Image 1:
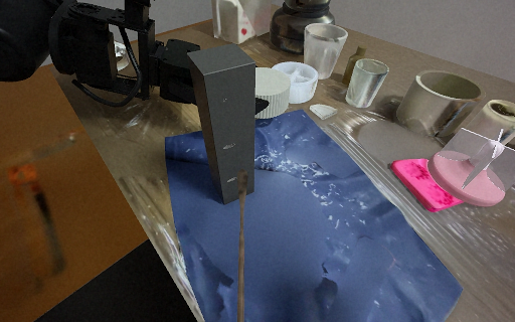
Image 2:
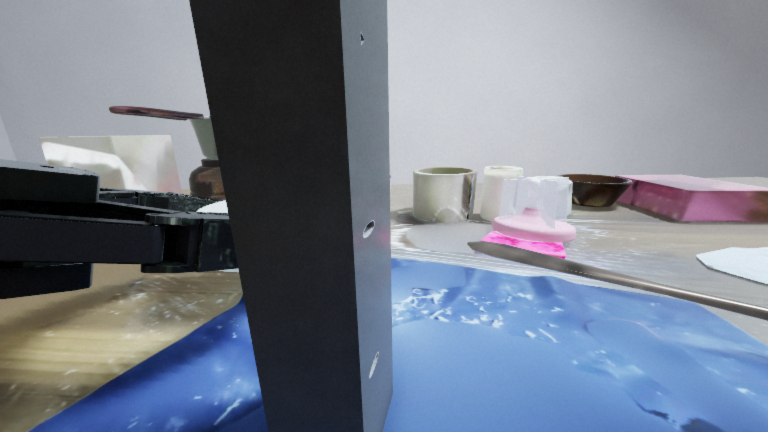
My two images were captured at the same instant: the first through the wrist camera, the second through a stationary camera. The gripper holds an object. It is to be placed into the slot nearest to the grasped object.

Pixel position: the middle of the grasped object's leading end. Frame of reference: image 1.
[242, 168]
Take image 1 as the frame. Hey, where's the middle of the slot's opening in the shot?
[229, 146]
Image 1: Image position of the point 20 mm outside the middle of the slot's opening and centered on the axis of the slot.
[238, 159]
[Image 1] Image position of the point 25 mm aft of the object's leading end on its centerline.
[242, 191]
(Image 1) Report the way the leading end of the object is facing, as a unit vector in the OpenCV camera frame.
[-0.03, -0.73, 0.68]
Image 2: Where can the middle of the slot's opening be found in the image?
[369, 228]
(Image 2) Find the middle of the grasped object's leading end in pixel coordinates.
[468, 243]
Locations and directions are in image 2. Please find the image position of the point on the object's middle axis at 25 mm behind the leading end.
[567, 266]
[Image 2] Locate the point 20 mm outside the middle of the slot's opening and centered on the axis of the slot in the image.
[433, 233]
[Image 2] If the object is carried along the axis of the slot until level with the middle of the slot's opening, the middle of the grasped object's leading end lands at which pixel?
[369, 235]
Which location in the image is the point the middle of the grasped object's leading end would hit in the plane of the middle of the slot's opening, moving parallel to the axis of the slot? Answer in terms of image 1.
[229, 147]
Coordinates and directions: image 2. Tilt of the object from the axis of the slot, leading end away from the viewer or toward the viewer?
away
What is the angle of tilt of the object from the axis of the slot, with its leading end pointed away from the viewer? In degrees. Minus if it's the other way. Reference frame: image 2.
25
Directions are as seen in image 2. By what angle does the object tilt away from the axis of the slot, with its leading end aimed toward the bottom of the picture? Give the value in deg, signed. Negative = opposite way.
-8
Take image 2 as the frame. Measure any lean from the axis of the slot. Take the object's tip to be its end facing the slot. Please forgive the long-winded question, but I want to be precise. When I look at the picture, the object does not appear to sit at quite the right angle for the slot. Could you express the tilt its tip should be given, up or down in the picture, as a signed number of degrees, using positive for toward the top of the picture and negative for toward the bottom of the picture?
-8°
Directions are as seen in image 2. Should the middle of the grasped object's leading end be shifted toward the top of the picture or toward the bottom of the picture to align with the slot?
up
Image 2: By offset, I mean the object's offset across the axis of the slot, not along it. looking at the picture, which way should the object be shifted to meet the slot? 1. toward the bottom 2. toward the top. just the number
2
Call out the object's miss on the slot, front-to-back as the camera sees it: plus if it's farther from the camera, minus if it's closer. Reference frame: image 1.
+2 mm
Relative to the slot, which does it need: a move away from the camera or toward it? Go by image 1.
toward
